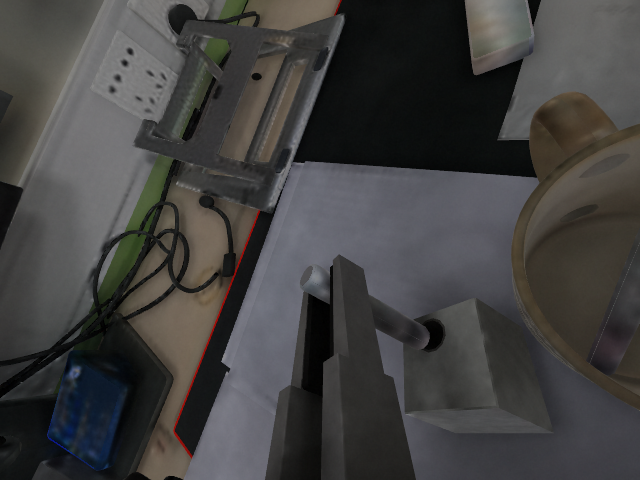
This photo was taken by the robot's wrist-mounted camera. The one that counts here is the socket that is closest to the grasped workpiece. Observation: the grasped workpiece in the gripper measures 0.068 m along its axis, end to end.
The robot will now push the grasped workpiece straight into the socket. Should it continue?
Not yet. Move the grasped workpiece 3.8 mm up in the image. Then slide it straight in.

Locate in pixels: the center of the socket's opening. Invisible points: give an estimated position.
[430, 334]

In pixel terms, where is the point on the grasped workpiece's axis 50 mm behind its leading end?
[340, 294]

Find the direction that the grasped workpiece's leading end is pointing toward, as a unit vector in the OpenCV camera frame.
[0.80, 0.49, 0.34]

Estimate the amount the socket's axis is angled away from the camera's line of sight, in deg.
44°

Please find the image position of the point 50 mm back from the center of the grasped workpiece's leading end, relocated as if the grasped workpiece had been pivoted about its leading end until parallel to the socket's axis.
[338, 296]

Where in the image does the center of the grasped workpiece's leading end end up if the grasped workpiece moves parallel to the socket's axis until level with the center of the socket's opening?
[428, 342]
